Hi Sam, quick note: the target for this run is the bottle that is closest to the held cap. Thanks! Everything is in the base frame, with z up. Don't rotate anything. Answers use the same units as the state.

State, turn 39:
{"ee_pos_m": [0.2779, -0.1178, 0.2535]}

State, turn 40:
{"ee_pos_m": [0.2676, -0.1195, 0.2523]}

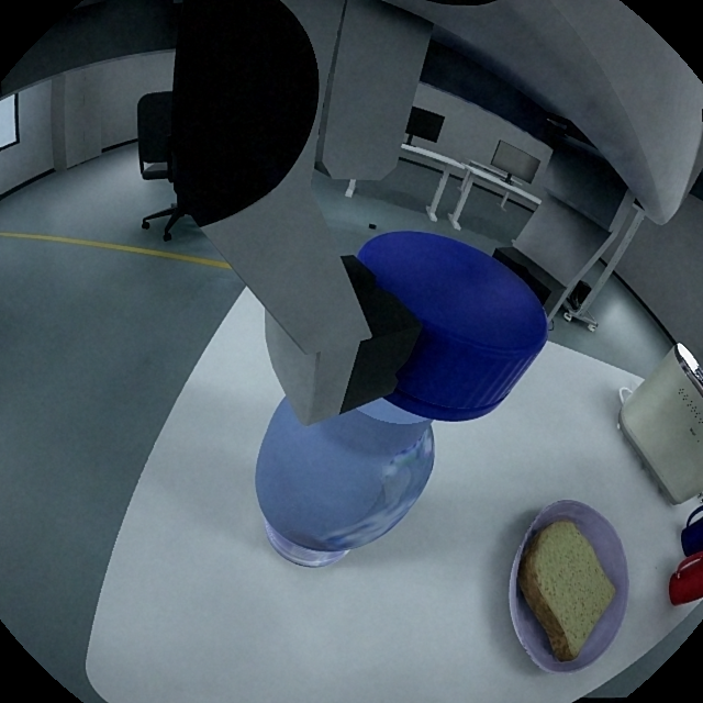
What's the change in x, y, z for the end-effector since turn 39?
[-0.0103, -0.0017, -0.0012]

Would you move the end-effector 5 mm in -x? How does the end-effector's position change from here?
[-0.0050, 0.0000, 0.0000]

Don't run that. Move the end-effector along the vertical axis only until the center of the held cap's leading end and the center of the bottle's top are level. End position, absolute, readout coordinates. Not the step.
[0.2676, -0.1195, 0.2361]
